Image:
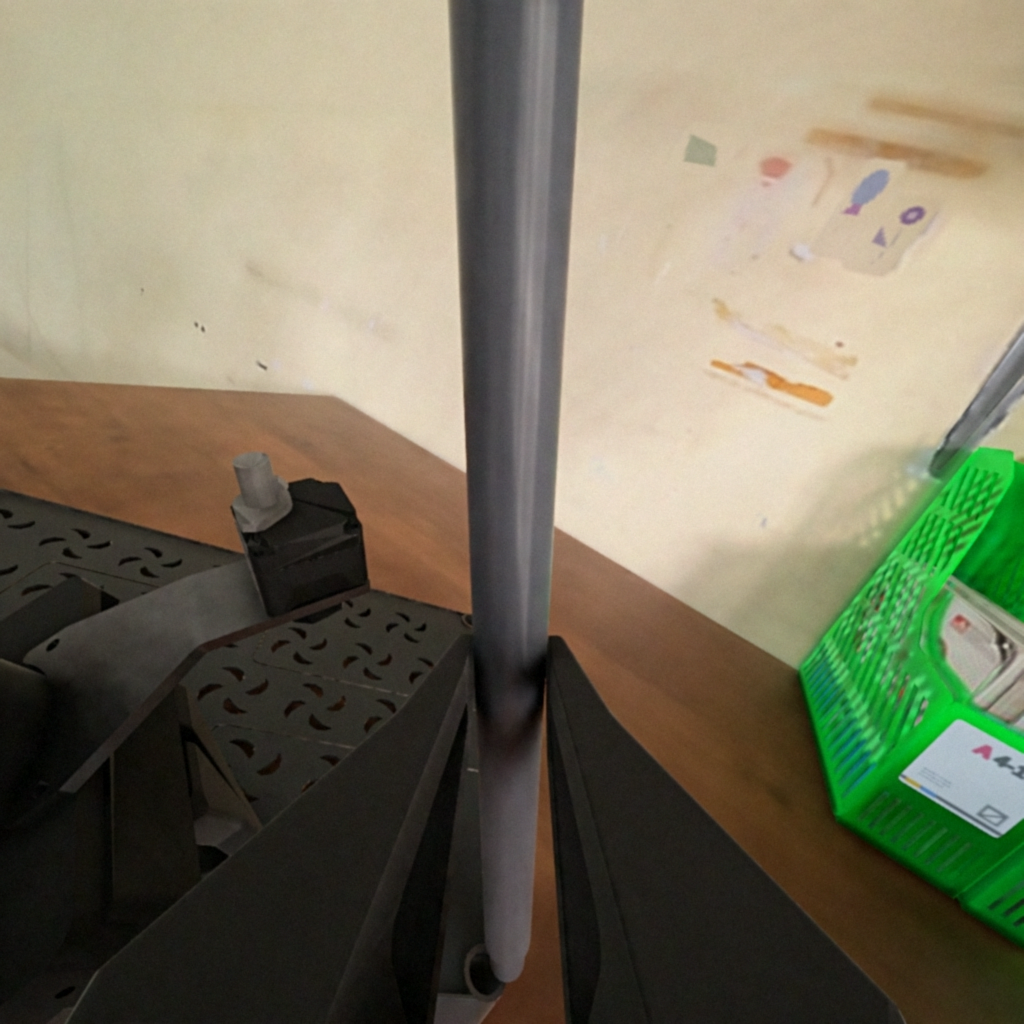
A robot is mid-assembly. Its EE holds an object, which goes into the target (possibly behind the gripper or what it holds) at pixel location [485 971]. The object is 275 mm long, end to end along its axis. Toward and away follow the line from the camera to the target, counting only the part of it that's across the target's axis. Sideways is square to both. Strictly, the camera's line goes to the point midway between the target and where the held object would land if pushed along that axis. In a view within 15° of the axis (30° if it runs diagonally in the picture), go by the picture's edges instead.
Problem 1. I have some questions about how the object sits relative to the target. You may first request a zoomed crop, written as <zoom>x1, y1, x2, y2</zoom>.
<zoom>440, 874, 590, 1024</zoom>
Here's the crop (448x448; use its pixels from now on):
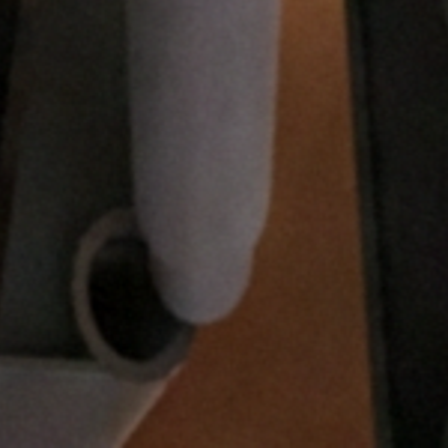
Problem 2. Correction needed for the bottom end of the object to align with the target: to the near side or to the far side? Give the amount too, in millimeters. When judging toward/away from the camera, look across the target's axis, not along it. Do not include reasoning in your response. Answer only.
5.9 mm to the near side
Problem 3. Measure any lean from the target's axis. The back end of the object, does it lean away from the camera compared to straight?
No
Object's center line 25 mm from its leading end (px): (202, 159)
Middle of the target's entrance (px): (136, 291)
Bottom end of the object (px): (201, 255)
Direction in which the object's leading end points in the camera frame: [-0.01, 0.89, 0.47]
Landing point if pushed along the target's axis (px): (185, 277)
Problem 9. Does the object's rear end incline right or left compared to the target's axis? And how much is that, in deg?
13° left
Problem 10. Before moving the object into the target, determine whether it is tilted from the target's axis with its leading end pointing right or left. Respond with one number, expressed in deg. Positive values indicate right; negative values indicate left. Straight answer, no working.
13
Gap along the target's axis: 5.3 mm
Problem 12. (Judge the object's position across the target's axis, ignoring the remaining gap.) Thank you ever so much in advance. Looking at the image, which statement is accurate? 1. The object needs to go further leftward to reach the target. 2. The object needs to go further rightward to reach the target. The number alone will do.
1
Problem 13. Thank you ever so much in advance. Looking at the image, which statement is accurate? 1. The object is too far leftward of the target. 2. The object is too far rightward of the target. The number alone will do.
2
